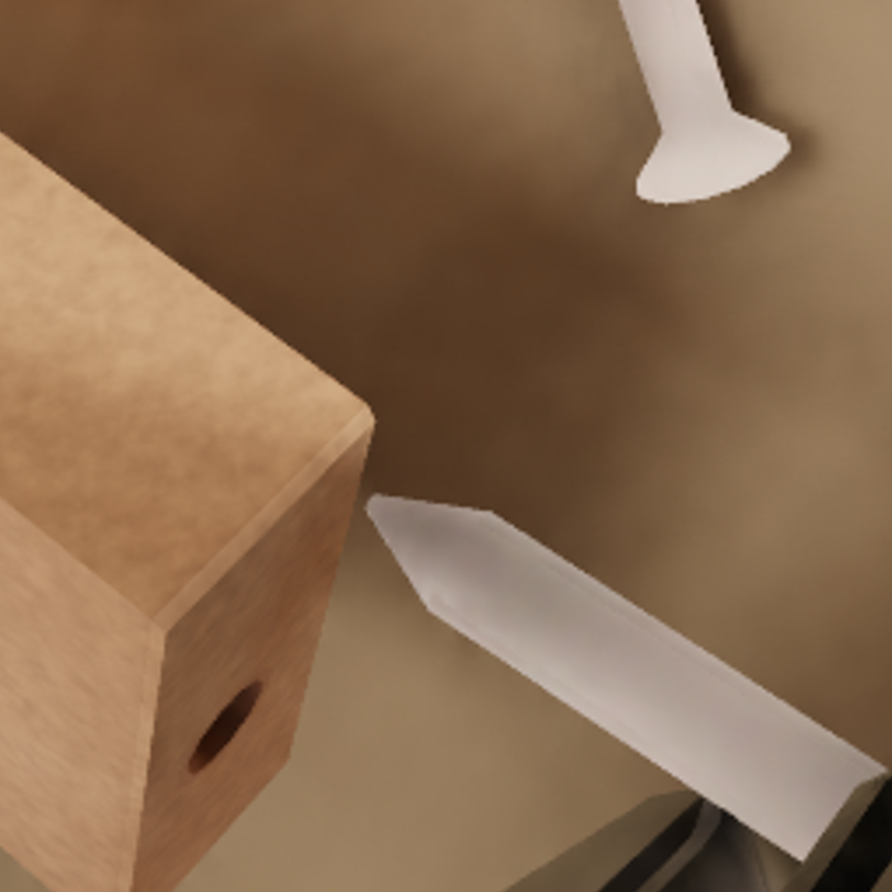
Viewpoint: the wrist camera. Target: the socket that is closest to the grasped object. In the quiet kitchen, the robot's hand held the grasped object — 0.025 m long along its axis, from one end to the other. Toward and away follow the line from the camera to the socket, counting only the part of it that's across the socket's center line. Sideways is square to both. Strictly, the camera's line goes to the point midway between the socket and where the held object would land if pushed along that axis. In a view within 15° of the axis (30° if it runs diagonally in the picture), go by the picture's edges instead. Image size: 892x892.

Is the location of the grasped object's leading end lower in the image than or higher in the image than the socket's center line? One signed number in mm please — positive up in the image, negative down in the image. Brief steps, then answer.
Leading end at [370, 502], socket at [225, 727]
Gap along the axis ≈ 2.3 mm
Pushed straight in, it lands at [324, 466]
Its miss has a component of 265.2 px up in the image
Scale that way ≈ 25.19 px/mm
Offset = 265.2 / 25.19 = 10.5 mm
So: 10.5

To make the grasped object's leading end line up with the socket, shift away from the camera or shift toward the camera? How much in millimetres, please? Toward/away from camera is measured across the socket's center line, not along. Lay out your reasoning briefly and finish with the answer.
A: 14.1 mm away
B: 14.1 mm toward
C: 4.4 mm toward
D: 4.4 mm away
Leading end at [370, 502], socket at [225, 727]
Gap along the axis ≈ 2.3 mm
Pushed straight in, it lands at [324, 466]
Its miss has a component of 79.8 px toward the camera
Scale that way ≈ 5.66 px/mm
Offset = 79.8 / 5.66 = 14.1 mm
So: A

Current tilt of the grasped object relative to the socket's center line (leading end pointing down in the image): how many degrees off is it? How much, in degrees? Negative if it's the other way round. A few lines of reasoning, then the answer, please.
Leading end at [370, 502]
10 mm back along its center line: [593, 649]
If it were straight, that would be at [585, 665]
The difference has a component of 16.1 px up in the image
At about 27.86 px/mm, that's 16.1 / 27.86 = 0.6 mm
Its back end leans asin(0.6 / 10) = 3° that way, so its leading end points down in the image
So: 3

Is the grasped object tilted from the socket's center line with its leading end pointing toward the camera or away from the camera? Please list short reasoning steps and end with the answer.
Leading end at [370, 502]
10 mm back along its center line: [593, 649]
If it were straight, that would be at [585, 665]
The difference has a component of 2.3 px toward the camera
At about 3.5 px/mm, that's 2.3 / 3.5 = 0.7 mm
Its back end leans asin(0.7 / 10) = 4° that way, so its leading end points away from the camera
So: away

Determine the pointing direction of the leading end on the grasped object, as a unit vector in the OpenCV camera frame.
[-0.81, -0.48, 0.34]
